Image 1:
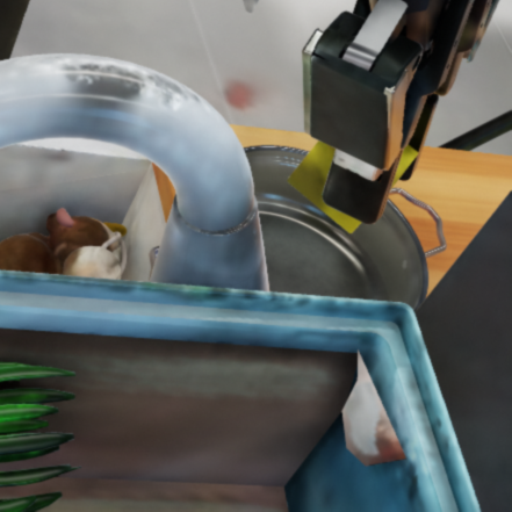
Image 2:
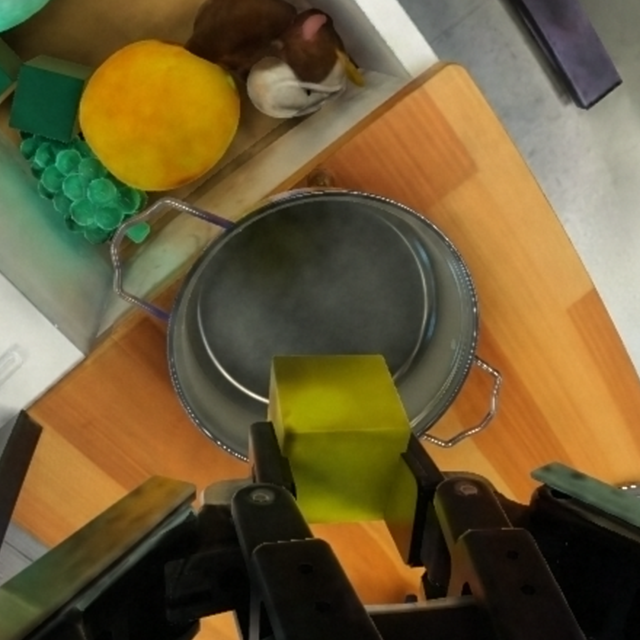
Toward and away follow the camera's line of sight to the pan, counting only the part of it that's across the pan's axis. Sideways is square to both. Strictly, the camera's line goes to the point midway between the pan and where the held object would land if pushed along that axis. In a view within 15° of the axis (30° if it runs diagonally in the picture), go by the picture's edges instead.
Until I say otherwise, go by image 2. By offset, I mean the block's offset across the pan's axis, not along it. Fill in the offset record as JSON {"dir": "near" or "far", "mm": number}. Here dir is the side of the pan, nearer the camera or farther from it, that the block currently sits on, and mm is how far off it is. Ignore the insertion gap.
{"dir": "near", "mm": 4.5}

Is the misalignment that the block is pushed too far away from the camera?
No

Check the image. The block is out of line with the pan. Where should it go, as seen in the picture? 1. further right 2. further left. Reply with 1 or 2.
1

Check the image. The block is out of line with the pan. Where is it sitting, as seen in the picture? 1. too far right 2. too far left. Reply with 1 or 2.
2

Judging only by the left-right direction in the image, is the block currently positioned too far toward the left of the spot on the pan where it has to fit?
Yes

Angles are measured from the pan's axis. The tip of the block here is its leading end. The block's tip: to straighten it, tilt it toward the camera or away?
Away, by 7°.

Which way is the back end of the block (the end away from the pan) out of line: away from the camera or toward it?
Away from the camera

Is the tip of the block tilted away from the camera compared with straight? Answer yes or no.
no

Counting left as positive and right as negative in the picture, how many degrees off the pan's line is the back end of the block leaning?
2°
